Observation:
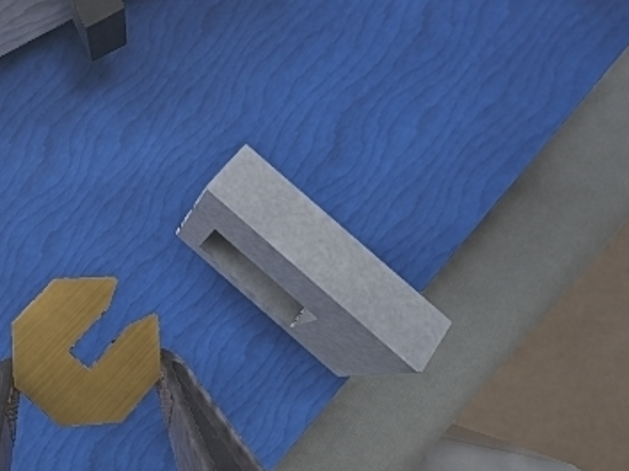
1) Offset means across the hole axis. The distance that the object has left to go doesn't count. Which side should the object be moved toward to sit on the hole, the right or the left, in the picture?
right
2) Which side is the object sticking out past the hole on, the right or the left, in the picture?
left
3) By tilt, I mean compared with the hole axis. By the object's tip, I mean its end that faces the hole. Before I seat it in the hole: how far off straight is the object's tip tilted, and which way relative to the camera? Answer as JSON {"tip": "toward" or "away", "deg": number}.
{"tip": "toward", "deg": 5}
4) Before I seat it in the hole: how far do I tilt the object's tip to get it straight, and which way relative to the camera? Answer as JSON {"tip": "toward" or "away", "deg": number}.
{"tip": "away", "deg": 5}
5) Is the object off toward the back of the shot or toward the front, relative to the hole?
Toward the front
